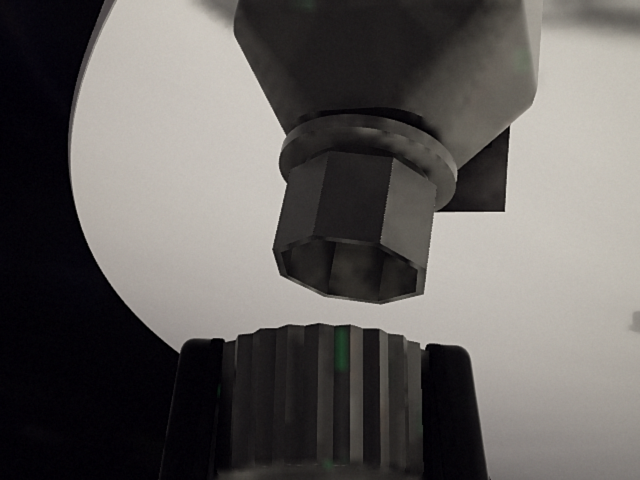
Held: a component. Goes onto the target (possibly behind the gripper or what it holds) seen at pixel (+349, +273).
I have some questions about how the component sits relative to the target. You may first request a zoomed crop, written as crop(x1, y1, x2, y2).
crop(160, 100, 540, 480)
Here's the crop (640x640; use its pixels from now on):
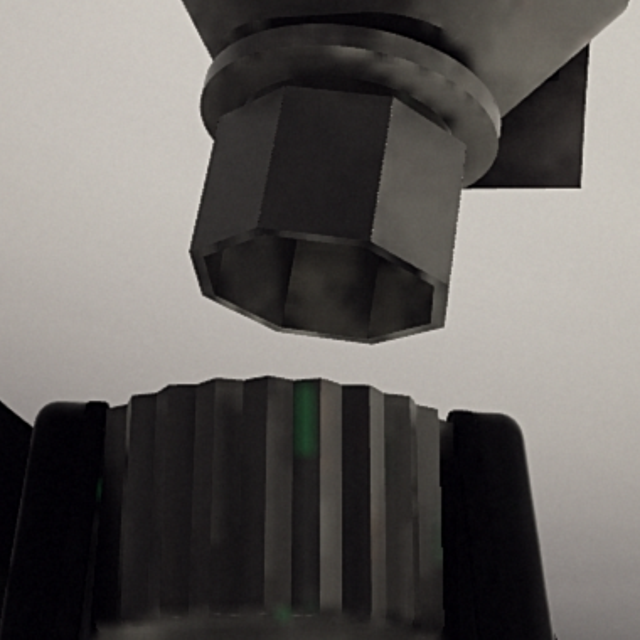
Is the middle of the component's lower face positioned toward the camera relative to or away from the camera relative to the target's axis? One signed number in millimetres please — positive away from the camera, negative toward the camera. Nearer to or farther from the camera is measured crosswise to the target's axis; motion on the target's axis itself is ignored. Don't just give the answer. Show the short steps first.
Leading end at [275, 438], target at [319, 291]
Gap along the axis ≈ 17.2 mm
Pushed straight on, it lands at [305, 269]
Its miss has a component of 18.9 px toward the camera
Scale that way ≈ 4.03 px/mm
Offset = 18.9 / 4.03 = 4.7 mm
Answer: -4.7
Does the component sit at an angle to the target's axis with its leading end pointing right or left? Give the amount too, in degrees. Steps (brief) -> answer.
Leading end at [275, 438]
10 mm back along its center line: [273, 546]
If it were straight, that would be at [255, 545]
The difference has a component of 17.5 px right
At about 11.27 px/mm, that's 17.5 / 11.27 = 1.6 mm
Its rear end leans asin(1.6 / 10) = 9° that way, so its leading end points left
Answer: left, 9°
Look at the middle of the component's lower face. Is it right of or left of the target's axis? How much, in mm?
left, 1.8 mm
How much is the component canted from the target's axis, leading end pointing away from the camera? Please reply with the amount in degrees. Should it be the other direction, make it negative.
1
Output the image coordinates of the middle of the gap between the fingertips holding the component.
[274, 455]
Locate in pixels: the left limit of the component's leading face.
[94, 432]
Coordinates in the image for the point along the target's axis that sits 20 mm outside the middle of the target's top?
[286, 483]
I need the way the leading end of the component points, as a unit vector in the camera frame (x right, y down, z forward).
[0.02, -0.89, 0.45]
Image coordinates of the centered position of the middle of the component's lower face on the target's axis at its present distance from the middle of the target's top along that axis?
[291, 455]
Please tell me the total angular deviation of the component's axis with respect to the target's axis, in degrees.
9°
